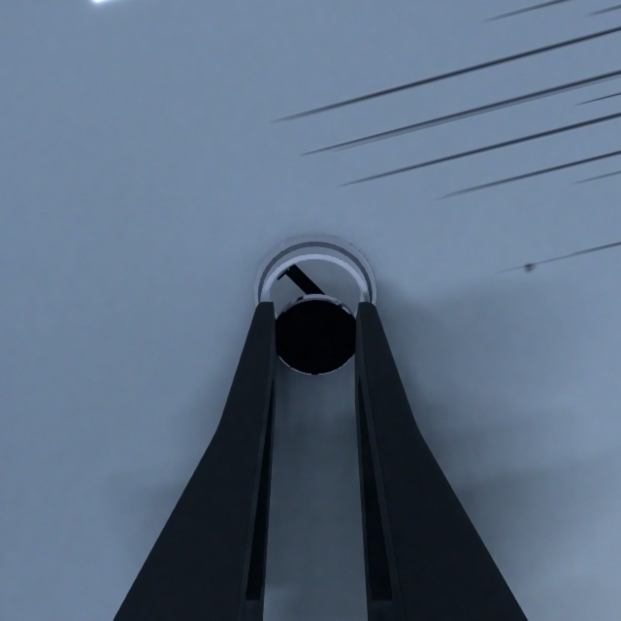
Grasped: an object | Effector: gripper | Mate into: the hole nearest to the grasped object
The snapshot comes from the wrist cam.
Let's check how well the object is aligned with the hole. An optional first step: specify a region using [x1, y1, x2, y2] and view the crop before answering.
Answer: [190, 170, 430, 410]
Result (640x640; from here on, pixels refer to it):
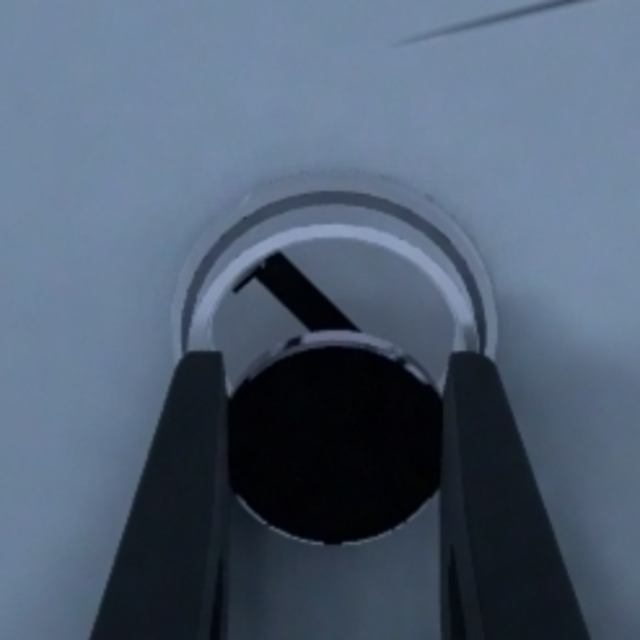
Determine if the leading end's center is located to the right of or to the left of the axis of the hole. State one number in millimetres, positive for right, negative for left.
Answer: 0.2
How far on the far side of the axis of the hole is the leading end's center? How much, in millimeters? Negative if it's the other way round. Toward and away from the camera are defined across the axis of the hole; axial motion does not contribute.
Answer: 5.8
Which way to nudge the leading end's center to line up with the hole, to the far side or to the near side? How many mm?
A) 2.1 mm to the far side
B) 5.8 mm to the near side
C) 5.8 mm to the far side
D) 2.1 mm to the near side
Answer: B
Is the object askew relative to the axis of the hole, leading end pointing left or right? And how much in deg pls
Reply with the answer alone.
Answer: Left, 1°
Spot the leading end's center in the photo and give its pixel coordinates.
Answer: [335, 430]
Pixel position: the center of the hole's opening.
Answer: [333, 361]
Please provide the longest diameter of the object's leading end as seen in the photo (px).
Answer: 227 px
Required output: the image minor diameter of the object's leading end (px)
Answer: 201 px
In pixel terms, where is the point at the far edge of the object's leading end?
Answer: [334, 529]
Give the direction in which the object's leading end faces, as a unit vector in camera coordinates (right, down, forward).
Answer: [0.00, -0.42, 0.91]
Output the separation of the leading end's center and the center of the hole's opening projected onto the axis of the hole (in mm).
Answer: 2.0 mm
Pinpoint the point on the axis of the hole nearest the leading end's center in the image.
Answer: [333, 370]
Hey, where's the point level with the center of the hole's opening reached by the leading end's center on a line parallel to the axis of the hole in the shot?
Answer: [335, 420]
